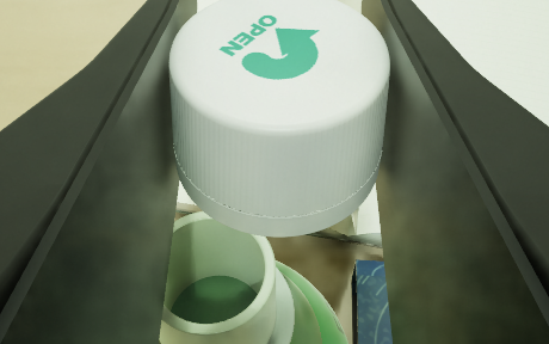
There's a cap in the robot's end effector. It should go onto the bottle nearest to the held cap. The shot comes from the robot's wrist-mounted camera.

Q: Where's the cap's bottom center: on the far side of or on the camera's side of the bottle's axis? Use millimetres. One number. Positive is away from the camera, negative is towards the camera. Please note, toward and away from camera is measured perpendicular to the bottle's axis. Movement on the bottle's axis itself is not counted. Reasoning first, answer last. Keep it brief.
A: Bottom at [277, 151], bottle at [209, 267]
Gap along the axis ≈ 34.2 mm
Pushed straight on, it lands at [277, 260]
Its miss has a component of 1.6 px away from the camera
Scale that way ≈ 4.91 px/mm
Offset = 1.6 / 4.91 = 0.3 mm
Answer: 0.3
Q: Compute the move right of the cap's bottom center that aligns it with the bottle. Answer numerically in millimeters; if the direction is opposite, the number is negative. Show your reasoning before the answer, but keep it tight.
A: Bottom at [277, 151], bottle at [209, 267]
Gap along the axis ≈ 34.2 mm
Pushed straight on, it lands at [277, 260]
Its miss has a component of 68.5 px right
Scale that way ≈ 5.29 px/mm
Offset = 68.5 / 5.29 = 12.9 mm
Answer: -12.9
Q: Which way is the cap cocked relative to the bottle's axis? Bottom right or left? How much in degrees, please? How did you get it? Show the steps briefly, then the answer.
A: Bottom at [277, 151]
20 mm back along its center line: [279, 52]
If it were straight, that would be at [277, 60]
The difference has a component of 3.1 px right
At about 7.5 px/mm, that's 3.1 / 7.5 = 0.4 mm
Its top leans asin(0.4 / 20) = 1° that way, so its bottom points left
Answer: left, 1 degree
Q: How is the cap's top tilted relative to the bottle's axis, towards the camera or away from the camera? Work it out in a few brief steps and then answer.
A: Bottom at [277, 151]
20 mm back along its center line: [279, 52]
If it were straight, that would be at [277, 60]
The difference has a component of 8.8 px away from the camera
At about 5.39 px/mm, that's 8.8 / 5.39 = 1.6 mm
Its top leans asin(1.6 / 20) = 5° that way, so its bottom points towards the camera
Answer: away
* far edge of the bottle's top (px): [207, 209]
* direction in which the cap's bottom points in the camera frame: [0.01, 0.76, 0.65]
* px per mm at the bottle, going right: 5.3
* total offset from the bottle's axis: 12.9 mm
